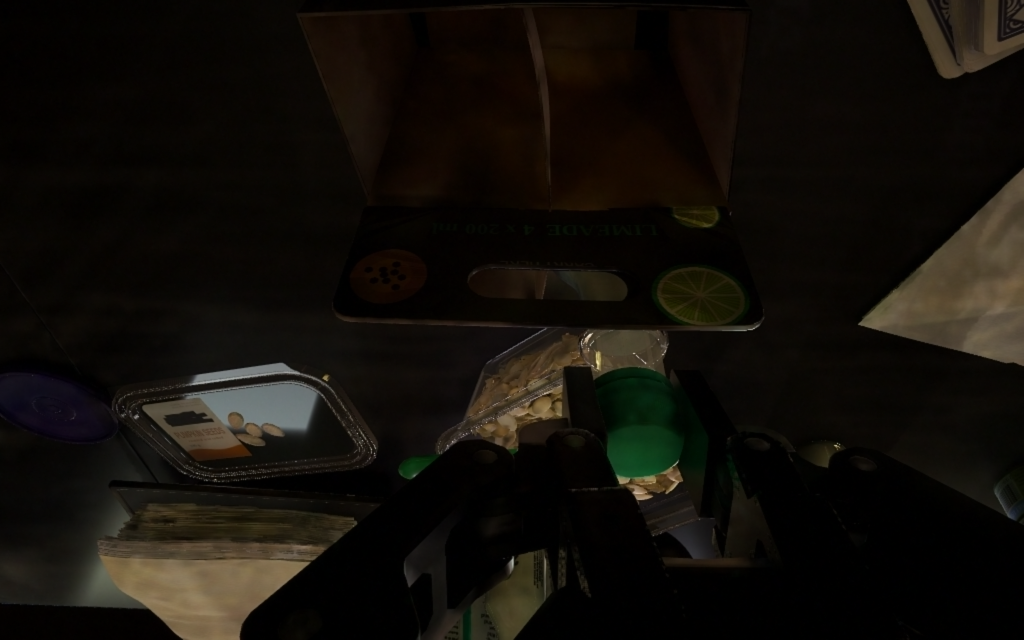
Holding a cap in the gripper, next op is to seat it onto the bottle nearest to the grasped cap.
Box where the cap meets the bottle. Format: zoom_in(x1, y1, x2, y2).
zoom_in(550, 300, 700, 450)
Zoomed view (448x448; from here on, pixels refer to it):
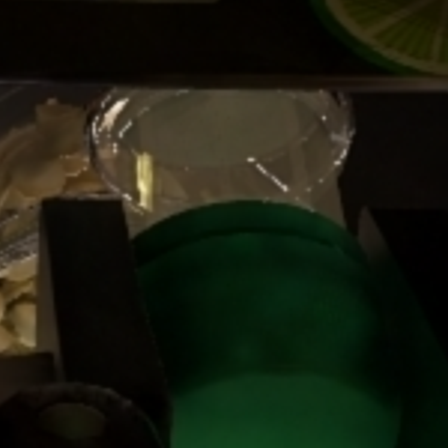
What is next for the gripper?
Swing the cap's back end 3° away from the camera, pivoting on its leading end. Move the cap 1.9 mm away from the camera. Then slide it straight on.
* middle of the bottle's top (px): [235, 265]
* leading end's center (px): [234, 292]
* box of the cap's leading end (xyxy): [98, 198, 371, 377]
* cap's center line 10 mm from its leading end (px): [248, 378]
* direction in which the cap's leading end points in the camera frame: [0.02, -0.67, 0.74]
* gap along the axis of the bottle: 4.5 mm
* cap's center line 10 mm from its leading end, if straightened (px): [246, 382]
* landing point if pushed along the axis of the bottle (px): [229, 253]
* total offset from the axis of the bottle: 1.9 mm
